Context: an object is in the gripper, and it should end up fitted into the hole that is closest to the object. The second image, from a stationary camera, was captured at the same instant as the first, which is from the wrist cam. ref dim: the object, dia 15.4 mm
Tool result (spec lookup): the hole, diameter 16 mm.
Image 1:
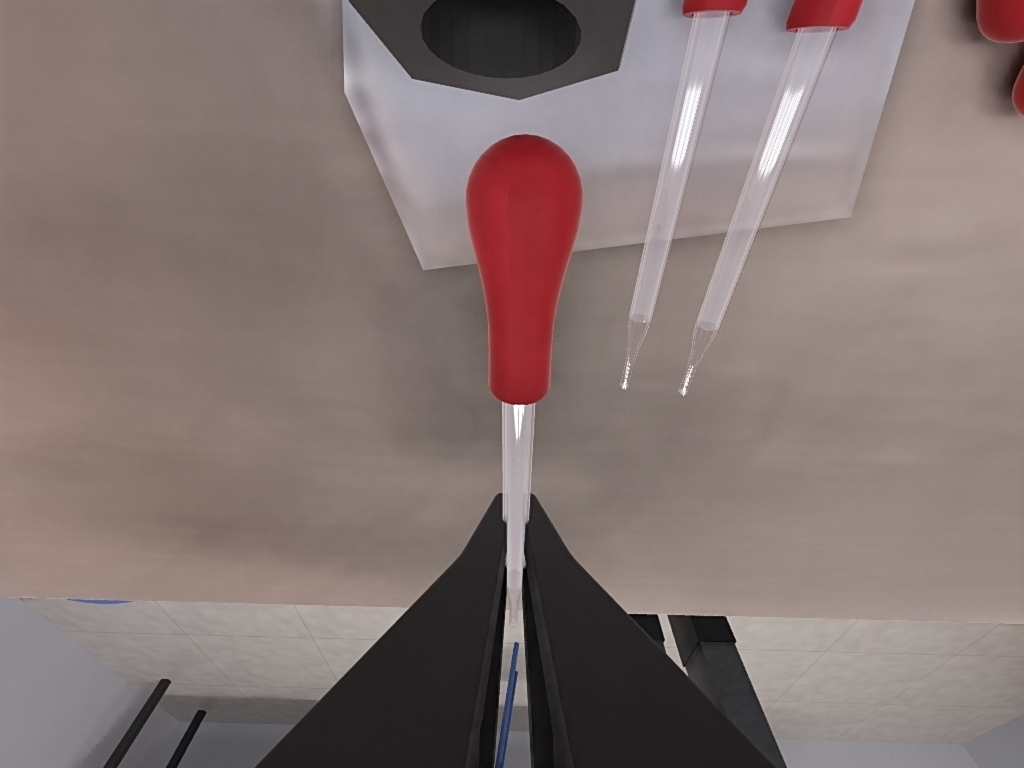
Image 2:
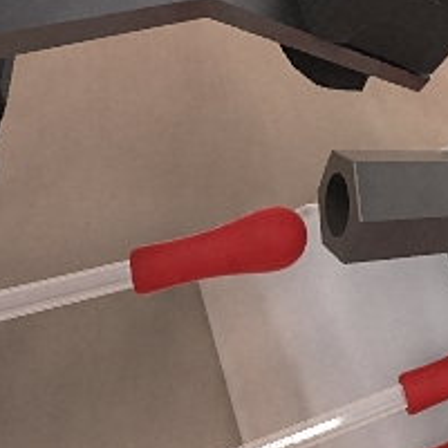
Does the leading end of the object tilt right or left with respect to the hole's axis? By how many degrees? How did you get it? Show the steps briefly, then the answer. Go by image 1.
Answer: Leading end at (525, 134)
50 mm back along its center line: (517, 441)
If it were straight, that would be at (514, 493)
The difference has a component of 3.9 px right
At about 5.67 px/mm, that's 3.9 / 5.67 = 0.7 mm
Its back end leans asin(0.7 / 50) = 1° that way, so its leading end points left
So: 1° left
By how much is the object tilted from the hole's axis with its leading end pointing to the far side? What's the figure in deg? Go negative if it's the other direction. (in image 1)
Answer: -17
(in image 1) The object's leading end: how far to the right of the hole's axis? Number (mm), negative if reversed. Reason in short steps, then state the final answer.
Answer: Leading end at (525, 134), hole at (501, 40)
Gap along the axis ≈ 6.5 mm
Pushed straight in, it lands at (527, 70)
Its miss has a component of 27.0 px right
Scale that way ≈ 9.13 px/mm
Offset = 27.0 / 9.13 = 3.0 mm
So: 3.0
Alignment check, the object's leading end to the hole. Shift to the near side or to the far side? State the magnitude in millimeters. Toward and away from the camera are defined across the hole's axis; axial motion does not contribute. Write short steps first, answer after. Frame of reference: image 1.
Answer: Image 1: leading end at (525, 134), hole at (501, 40)
Image 2: leading end at (307, 230), hole at (336, 204)
Let g be the gap along the axis, d the offset away from image 1's camera, and s the offset to the right in image 1
s ≈ 3.0 mm
In image 1 it looks 8.4 mm out along the axis: 0.9 g + 0.43 d - 0.01 s = 8.4
In image 2 it looks 5.9 mm across the axis (down is positive): 0.58 d + 0.82 s = 5.9
Solving: g = 6.5 mm, d = 5.9 mm
So: 5.9 mm to the near side
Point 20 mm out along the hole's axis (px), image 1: (498, 248)
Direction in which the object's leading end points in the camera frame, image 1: [0.01, -0.83, -0.55]
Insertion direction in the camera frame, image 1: [0.03, -0.96, -0.28]
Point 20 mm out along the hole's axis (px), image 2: (254, 208)
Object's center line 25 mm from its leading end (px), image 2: (197, 257)
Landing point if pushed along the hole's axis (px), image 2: (331, 228)
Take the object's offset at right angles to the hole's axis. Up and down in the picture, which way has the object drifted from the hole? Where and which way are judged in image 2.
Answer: Down
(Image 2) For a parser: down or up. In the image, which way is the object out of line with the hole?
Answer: down
